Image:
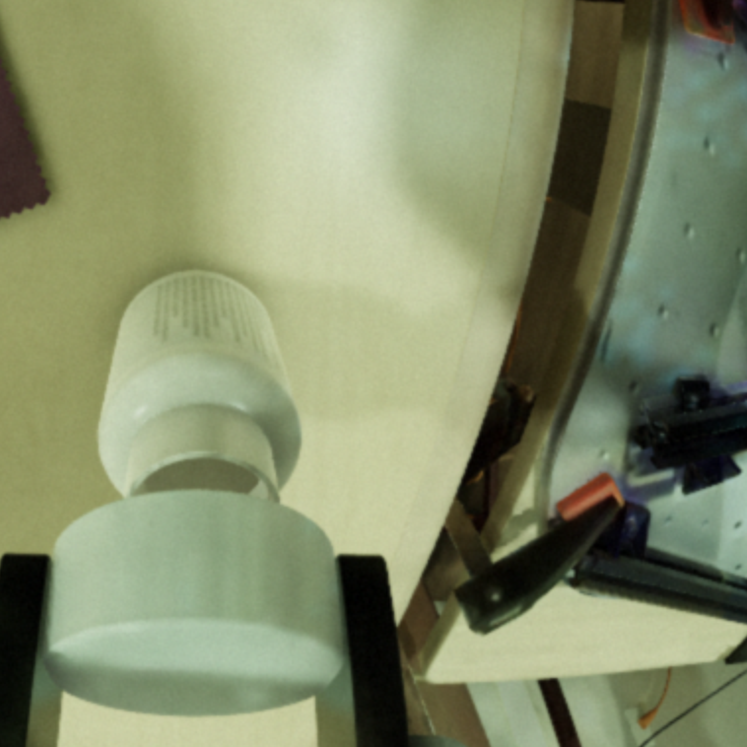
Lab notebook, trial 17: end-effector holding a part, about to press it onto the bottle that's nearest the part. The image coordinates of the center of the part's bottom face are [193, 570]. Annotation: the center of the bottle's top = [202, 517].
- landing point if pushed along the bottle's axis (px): [192, 455]
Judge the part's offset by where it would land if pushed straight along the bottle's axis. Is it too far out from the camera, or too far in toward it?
Too far in toward the camera, 16.2 mm.
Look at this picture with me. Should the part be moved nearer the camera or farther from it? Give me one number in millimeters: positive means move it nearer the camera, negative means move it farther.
-16.2 mm
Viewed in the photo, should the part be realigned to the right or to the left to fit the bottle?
Right
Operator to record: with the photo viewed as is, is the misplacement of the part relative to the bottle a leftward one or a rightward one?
Leftward
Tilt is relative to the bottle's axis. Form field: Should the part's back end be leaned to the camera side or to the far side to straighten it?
The back end should be leaned 15° to the camera side.
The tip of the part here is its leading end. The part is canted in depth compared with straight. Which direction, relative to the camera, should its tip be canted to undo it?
Away from the camera
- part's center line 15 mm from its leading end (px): [192, 660]
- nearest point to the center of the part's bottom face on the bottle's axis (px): [204, 631]
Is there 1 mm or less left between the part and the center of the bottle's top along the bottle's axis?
no
